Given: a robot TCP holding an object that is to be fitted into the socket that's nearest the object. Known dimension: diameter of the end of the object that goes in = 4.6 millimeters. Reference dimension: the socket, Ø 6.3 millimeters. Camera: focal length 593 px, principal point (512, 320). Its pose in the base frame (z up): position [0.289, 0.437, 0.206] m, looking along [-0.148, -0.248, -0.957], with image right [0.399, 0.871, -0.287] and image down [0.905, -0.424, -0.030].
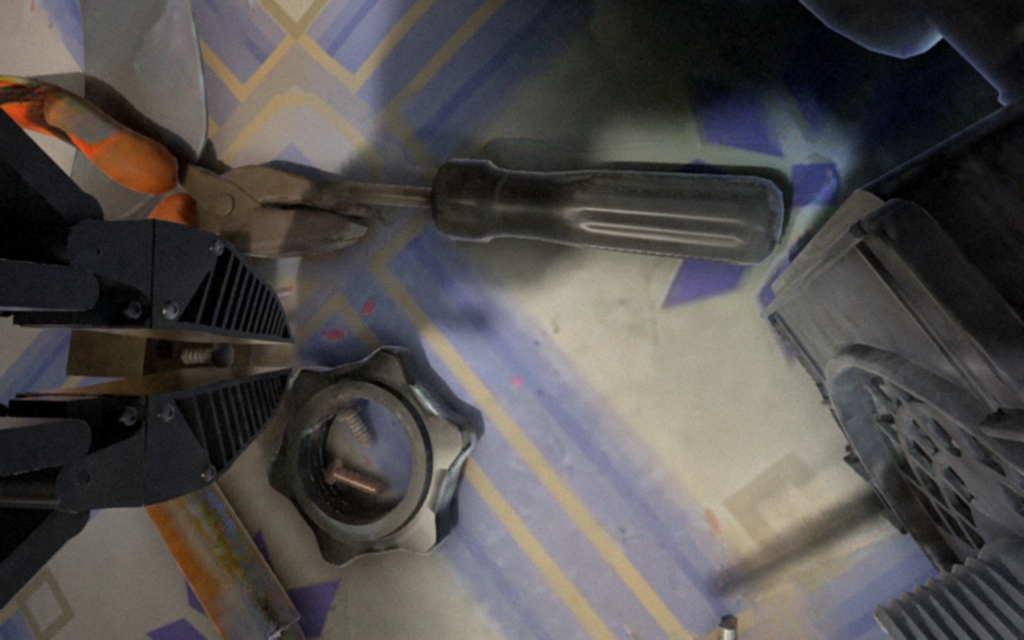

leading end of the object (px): (181, 356)
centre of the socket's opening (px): (165, 349)
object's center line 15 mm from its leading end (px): (225, 354)
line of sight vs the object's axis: 50 degrees
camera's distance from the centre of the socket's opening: 20.2 cm
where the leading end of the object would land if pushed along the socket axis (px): (178, 356)
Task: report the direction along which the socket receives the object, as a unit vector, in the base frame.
[-0.42, -0.91, 0.00]
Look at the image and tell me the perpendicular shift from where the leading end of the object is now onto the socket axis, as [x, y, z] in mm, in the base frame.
[-2.0, 0.9, 4.8]
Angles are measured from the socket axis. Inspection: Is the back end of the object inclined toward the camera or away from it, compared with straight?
The back end is inclined 5° away from the camera.
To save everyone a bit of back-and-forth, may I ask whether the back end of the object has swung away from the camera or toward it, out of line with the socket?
Away
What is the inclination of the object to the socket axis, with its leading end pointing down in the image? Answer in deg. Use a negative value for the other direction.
3
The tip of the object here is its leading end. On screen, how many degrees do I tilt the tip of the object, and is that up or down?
3°, up
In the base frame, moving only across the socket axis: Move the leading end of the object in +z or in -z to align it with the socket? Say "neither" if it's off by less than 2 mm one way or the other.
+z
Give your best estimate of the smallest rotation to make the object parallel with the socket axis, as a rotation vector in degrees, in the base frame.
[5, -2, -3]
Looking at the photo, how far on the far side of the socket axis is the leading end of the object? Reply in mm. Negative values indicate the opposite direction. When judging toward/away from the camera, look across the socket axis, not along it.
5
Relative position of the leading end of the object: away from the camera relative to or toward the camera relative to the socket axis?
away
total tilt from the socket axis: 6 degrees
